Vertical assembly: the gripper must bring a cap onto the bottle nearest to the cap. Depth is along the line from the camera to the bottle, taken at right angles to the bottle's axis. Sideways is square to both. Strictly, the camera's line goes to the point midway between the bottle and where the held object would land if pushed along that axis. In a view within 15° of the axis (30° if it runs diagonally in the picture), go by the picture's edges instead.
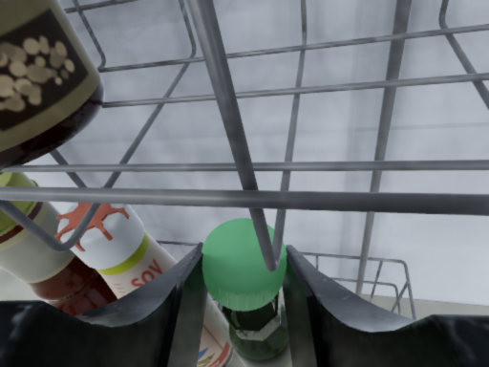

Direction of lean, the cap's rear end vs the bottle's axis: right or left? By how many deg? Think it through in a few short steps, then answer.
Leading end at (243, 271)
10 mm back along its center line: (243, 260)
If it were straight, that would be at (239, 260)
The difference has a component of 4.2 px right
At about 2.31 px/mm, that's 4.2 / 2.31 = 1.8 mm
Its rear end leans asin(1.8 / 10) = 10° that way, so its leading end points left
Answer: Right, 10 deg
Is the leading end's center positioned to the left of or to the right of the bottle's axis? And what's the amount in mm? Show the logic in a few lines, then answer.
Leading end at (243, 271), bottle at (250, 301)
Gap along the axis ≈ 28.3 mm
Pushed straight on, it lands at (254, 297)
Its miss has a component of 4.5 px right
Scale that way ≈ 1.92 px/mm
Offset = 4.5 / 1.92 = 2.3 mm
Answer: Right, 2.3 mm
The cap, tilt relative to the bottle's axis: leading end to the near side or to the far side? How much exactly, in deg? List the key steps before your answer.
Leading end at (243, 271)
10 mm back along its center line: (243, 260)
If it were straight, that would be at (239, 260)
The difference has a component of 1.5 px to the near side
At about 2.0 px/mm, that's 1.5 / 2.0 = 0.8 mm
Its rear end leans asin(0.8 / 10) = 5° that way, so its leading end points to the far side
Answer: Far side, 5 deg
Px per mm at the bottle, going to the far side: 1.9
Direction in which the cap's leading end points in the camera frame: [-0.01, 0.70, 0.72]
